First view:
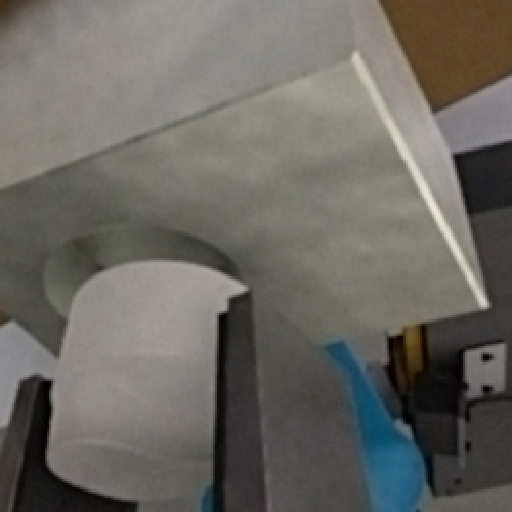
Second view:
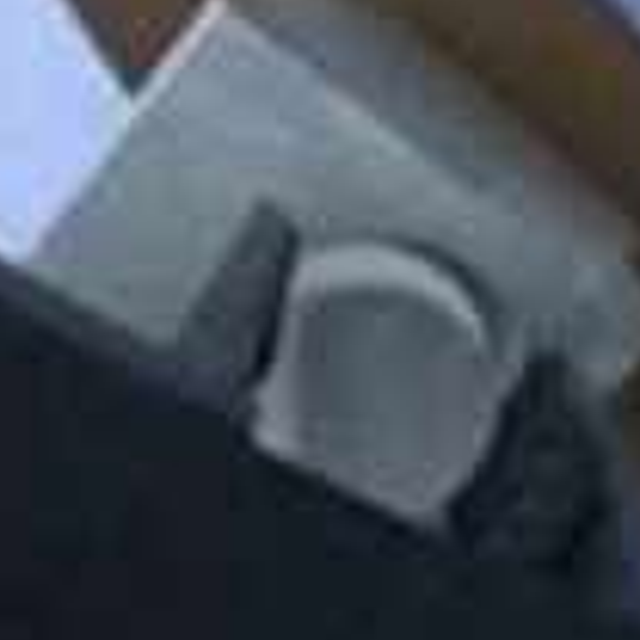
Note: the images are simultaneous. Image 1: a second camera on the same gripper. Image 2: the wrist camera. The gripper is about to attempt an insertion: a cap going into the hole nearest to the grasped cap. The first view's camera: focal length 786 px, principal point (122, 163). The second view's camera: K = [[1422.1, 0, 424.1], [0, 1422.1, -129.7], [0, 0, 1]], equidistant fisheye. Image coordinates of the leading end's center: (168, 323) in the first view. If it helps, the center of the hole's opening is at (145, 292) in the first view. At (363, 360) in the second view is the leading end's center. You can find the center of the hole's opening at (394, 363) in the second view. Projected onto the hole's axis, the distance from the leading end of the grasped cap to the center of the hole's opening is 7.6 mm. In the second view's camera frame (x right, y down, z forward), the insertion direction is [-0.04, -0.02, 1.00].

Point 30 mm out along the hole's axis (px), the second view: (399, 454)
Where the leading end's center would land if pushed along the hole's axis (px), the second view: (364, 340)
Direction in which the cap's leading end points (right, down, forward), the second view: [-0.03, -0.02, 1.00]
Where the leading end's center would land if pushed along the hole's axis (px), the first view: (172, 285)
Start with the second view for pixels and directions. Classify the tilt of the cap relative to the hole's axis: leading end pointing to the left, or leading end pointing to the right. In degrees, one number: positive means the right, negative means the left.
1
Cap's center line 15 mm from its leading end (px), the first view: (161, 409)
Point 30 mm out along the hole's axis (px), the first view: (124, 463)
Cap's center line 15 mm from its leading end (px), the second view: (362, 404)
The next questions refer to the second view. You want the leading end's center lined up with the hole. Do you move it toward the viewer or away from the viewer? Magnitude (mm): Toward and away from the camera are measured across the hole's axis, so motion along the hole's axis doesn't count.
Away, 3.4 mm
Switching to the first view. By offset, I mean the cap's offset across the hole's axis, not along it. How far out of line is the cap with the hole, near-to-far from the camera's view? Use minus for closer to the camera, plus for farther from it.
-2.8 mm
